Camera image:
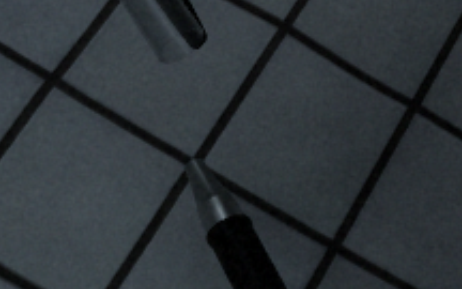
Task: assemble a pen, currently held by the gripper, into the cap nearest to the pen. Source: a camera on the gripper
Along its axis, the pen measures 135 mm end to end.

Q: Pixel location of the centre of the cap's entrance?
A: [181, 46]
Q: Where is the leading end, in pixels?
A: [193, 163]
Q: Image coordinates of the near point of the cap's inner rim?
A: [175, 37]
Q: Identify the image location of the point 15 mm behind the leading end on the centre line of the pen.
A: [227, 228]
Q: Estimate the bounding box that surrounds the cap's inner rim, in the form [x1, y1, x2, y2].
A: [160, 30, 202, 62]
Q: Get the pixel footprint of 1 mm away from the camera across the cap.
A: 2.3
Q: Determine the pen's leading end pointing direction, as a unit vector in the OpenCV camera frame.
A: [-0.44, -0.80, 0.40]
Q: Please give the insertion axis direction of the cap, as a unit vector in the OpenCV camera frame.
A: [-0.54, -0.82, 0.18]
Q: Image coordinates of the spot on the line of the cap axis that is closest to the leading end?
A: [240, 134]
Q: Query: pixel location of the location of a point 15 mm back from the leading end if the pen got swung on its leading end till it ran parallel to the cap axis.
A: [237, 230]
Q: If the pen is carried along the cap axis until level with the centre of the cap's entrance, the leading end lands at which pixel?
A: [135, 74]
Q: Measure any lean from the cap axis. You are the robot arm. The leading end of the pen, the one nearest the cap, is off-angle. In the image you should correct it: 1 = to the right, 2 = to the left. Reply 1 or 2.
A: 2
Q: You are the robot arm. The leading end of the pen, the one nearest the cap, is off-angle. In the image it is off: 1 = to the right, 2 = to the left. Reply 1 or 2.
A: 1
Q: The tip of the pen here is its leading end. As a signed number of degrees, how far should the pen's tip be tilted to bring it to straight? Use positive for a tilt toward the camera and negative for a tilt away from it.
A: +13°
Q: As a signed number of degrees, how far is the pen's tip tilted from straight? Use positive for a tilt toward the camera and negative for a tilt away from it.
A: -13°
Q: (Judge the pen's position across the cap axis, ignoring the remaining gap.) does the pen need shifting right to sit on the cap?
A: yes
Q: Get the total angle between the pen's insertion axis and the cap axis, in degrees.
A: 14
